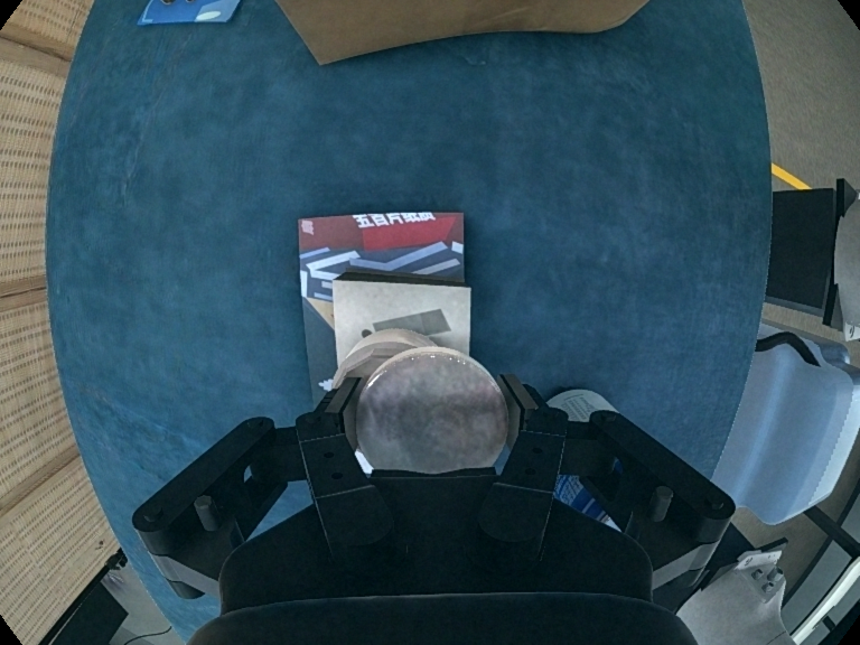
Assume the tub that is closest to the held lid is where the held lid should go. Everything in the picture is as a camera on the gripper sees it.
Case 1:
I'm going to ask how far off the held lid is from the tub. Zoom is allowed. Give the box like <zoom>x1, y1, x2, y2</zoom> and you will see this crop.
<zoom>260, 240, 570, 550</zoom>
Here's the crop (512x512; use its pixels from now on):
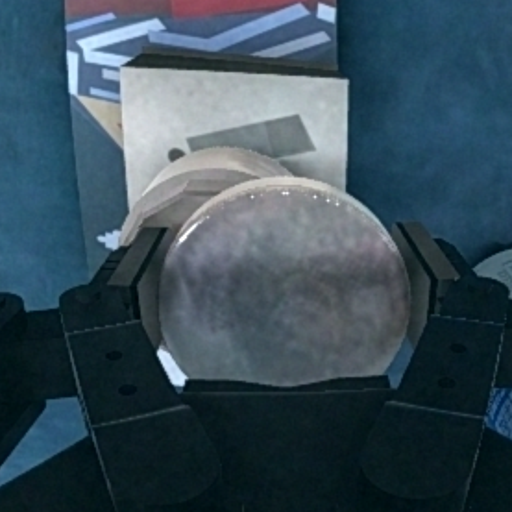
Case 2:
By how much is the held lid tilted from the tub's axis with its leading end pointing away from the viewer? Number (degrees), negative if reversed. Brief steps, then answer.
If it were straight, the held lid would be seen about 27° from end-on
It's seen about 22° from end-on
Its rear end leans 27 - 22 = 5° toward the viewer, so its leading end points away from the viewer
=> +5
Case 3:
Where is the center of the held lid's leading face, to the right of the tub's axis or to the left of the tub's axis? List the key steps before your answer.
Leading end at (283, 292), tub at (214, 286)
Gap along the axis ≈ 4.6 mm
Pushed straight on, it lands at (283, 284)
Its miss has a component of 68.2 px to the right
Scale that way ≈ 3.98 px/mm
Offset = 68.2 / 3.98 = 17.1 mm
=> Right
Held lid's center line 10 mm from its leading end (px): (283, 308)
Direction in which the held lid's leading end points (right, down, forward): [-0.01, -0.12, 0.99]
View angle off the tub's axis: 27 degrees
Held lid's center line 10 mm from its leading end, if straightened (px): (283, 312)
